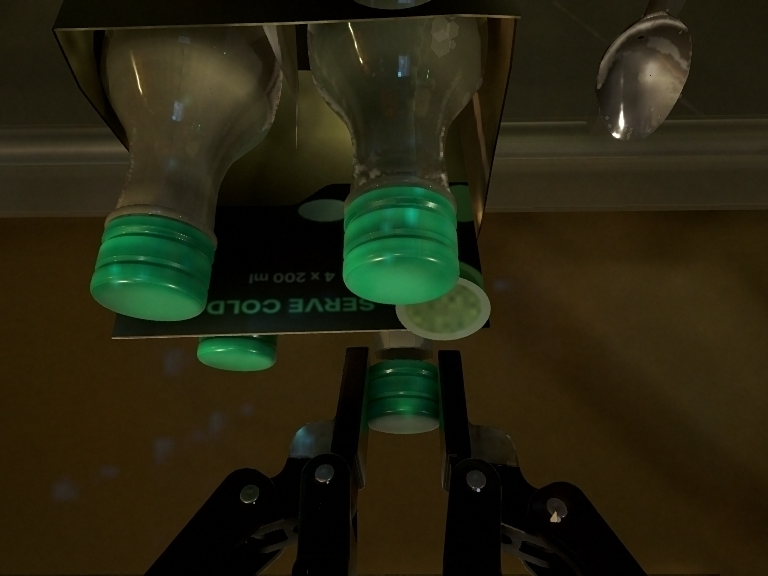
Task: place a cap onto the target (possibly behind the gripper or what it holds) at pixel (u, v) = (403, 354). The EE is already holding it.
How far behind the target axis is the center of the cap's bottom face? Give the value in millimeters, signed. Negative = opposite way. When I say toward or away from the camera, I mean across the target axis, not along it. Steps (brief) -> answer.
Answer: Leading end at [403, 373], target at [403, 354]
Gap along the axis ≈ 5.1 mm
Pushed straight on, it lands at [403, 358]
Its miss has a component of 3.3 px away from the viewer
Scale that way ≈ 0.84 px/mm
Offset = 3.3 / 0.84 = 3.9 mm
So: 3.9
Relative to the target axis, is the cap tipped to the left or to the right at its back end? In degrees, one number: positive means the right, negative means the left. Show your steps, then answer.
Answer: Leading end at [403, 373]
10 mm back along its center line: [403, 402]
If it were straight, that would be at [403, 403]
The difference has a component of 0.8 px to the left
At about 3.09 px/mm, that's 0.8 / 3.09 = 0.3 mm
Its back end leans asin(0.3 / 10) = 2° that way, so its leading end points to the right
So: -2
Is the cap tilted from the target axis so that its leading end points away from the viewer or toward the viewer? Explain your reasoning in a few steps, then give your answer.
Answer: If it were straight, the cap would be seen about 76° from end-on
It's seen about 69° from end-on
Its back end leans 76 - 69 = 7° toward the viewer, so its leading end points away from the viewer
So: Away
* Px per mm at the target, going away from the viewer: 0.9
